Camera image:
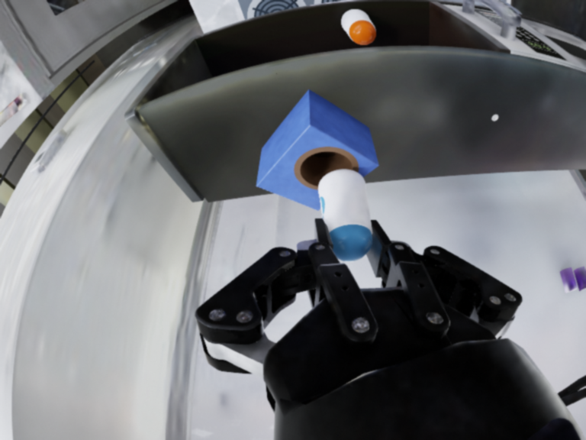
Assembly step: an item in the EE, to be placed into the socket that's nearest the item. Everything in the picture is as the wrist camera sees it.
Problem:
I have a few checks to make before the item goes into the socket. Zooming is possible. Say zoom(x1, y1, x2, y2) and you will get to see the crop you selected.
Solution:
zoom(230, 130, 410, 310)
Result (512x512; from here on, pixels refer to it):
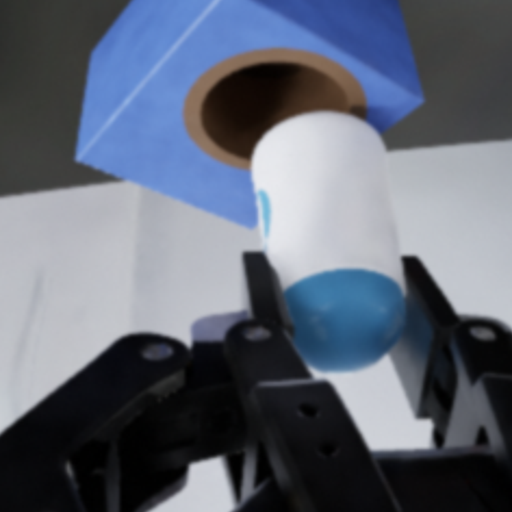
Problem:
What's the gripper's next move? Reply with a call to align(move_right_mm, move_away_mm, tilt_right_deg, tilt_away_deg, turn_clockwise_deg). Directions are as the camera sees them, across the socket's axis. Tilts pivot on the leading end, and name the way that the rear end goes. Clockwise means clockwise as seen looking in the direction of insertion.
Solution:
align(-9.8, -12.4, -2, 6, 0)
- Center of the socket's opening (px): (275, 115)
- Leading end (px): (318, 155)
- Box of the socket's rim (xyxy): [200, 61, 349, 162]
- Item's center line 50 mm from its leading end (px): (341, 323)
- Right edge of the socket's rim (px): (349, 110)
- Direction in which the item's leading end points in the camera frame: [0.02, -0.80, 0.61]
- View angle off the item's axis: 45.6°
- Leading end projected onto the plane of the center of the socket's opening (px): (316, 145)
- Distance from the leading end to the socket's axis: 15.8 mm
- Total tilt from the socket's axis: 6.0°
